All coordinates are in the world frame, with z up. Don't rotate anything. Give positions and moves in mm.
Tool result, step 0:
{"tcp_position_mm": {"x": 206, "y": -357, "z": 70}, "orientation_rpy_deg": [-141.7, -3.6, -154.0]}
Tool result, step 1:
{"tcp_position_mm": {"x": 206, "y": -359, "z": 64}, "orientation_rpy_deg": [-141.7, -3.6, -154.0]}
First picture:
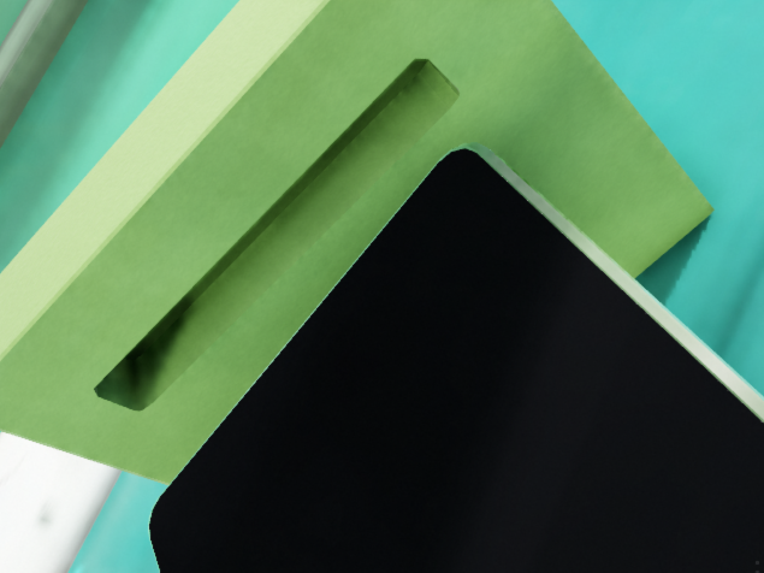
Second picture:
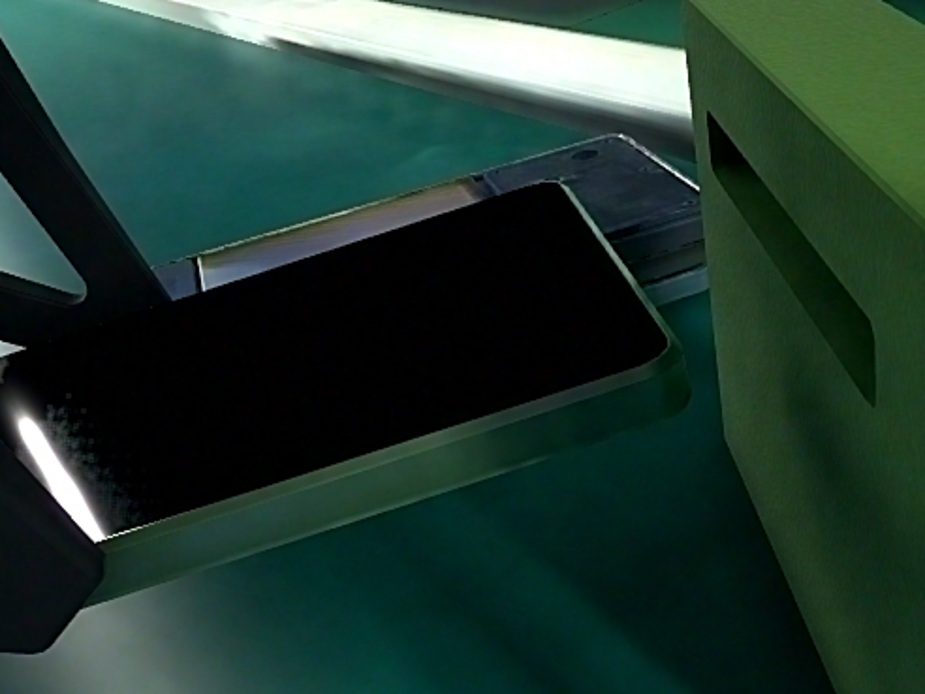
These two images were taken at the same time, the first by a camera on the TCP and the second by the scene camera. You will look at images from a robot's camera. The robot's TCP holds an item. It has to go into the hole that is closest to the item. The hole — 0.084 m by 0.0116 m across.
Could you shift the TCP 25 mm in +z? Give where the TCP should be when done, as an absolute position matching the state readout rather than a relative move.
{"x": 206, "y": -359, "z": 89}
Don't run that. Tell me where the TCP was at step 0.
{"x": 206, "y": -357, "z": 70}
